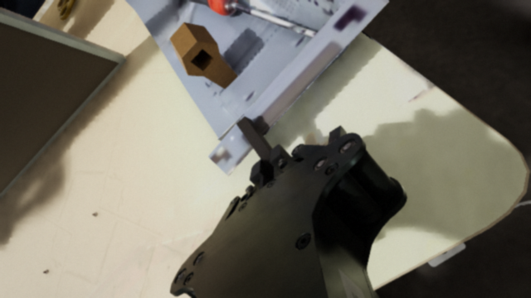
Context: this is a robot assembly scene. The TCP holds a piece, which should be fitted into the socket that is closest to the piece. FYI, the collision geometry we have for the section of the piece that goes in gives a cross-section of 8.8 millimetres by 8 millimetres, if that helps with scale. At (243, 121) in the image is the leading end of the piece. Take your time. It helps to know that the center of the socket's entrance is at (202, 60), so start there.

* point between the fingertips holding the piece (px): (275, 164)
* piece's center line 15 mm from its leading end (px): (255, 138)
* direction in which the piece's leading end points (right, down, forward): [-0.54, -0.78, 0.32]
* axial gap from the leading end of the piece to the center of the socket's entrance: 65.7 mm
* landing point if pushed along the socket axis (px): (205, 63)
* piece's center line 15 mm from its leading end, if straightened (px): (254, 137)
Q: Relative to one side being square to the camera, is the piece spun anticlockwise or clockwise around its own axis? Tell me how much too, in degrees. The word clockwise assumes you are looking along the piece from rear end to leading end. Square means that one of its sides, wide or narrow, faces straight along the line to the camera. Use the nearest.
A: 16° anticlockwise
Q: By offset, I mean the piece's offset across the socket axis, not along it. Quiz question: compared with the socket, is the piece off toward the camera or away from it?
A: Away from it
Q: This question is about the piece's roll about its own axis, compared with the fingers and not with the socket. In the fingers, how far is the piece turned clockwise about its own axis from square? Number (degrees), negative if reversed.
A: 1
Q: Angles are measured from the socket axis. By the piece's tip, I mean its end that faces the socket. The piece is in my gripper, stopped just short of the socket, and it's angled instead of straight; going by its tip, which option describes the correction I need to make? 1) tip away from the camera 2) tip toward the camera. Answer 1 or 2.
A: 1
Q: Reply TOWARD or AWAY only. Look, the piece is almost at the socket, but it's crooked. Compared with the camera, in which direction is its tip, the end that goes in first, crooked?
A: TOWARD
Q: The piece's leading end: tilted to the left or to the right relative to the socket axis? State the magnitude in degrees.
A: 1° left
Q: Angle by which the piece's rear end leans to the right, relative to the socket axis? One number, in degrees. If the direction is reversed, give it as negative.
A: 1
